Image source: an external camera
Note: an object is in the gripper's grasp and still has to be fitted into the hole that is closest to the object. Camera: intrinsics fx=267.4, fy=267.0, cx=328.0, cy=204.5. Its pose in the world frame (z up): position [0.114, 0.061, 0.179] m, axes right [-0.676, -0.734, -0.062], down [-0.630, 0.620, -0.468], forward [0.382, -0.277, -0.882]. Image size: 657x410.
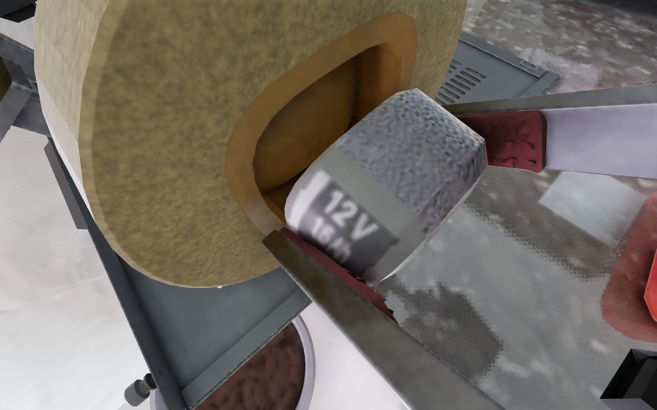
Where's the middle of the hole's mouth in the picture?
[336, 148]
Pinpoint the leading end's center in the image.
[345, 167]
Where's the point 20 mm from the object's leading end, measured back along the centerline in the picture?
[393, 210]
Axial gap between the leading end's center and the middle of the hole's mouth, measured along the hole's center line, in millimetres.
5.1 mm
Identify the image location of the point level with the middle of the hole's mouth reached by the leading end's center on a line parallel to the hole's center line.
[335, 158]
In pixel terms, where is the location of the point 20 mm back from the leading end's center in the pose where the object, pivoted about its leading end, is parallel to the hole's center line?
[394, 207]
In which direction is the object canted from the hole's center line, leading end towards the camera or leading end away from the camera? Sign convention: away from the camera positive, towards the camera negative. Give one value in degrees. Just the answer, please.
-11
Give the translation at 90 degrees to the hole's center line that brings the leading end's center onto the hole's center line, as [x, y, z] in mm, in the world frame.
[0.0, -1.0, 4.3]
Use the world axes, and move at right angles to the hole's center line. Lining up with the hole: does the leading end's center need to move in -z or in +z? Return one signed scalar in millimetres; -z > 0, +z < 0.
-4.3
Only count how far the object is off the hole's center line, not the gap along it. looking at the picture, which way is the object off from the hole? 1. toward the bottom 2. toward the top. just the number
1
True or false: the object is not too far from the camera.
False
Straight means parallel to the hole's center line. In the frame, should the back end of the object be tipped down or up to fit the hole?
up
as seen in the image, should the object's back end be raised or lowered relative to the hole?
it should be raised.
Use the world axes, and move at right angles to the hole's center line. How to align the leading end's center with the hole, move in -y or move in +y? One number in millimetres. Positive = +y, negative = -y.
-1.0
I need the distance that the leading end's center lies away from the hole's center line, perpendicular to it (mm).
4.5
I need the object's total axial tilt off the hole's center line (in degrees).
12
